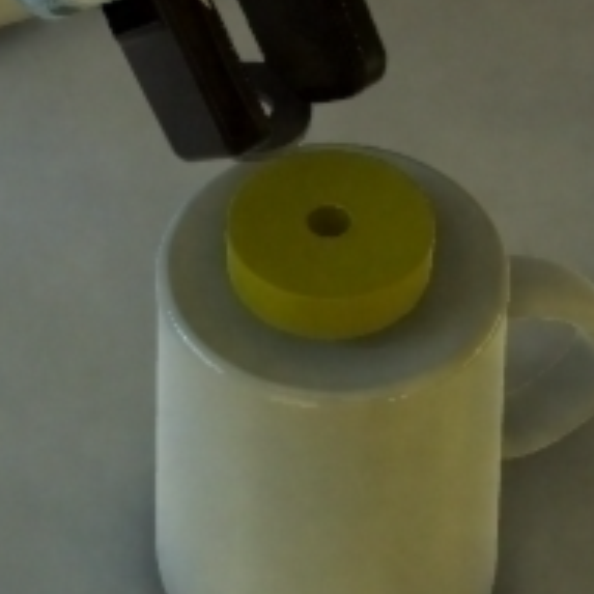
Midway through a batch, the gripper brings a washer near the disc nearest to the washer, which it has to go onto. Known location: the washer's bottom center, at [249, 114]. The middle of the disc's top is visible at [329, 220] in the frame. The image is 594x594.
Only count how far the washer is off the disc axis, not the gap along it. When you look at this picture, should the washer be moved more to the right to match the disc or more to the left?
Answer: right
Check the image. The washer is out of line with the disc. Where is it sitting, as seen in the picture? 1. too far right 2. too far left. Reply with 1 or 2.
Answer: 2
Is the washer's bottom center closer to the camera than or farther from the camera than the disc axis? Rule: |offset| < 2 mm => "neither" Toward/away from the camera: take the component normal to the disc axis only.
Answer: Closer
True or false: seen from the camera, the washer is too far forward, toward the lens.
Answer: True
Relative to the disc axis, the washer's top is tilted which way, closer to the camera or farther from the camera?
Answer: Closer
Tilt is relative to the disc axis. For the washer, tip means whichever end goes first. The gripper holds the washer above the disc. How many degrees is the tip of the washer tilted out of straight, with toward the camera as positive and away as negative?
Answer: -5.6°
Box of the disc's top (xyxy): [225, 148, 435, 300]
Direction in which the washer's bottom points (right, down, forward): [0.04, 0.58, 0.82]
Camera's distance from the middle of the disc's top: 21.1 cm
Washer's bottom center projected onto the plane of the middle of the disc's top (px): [255, 244]
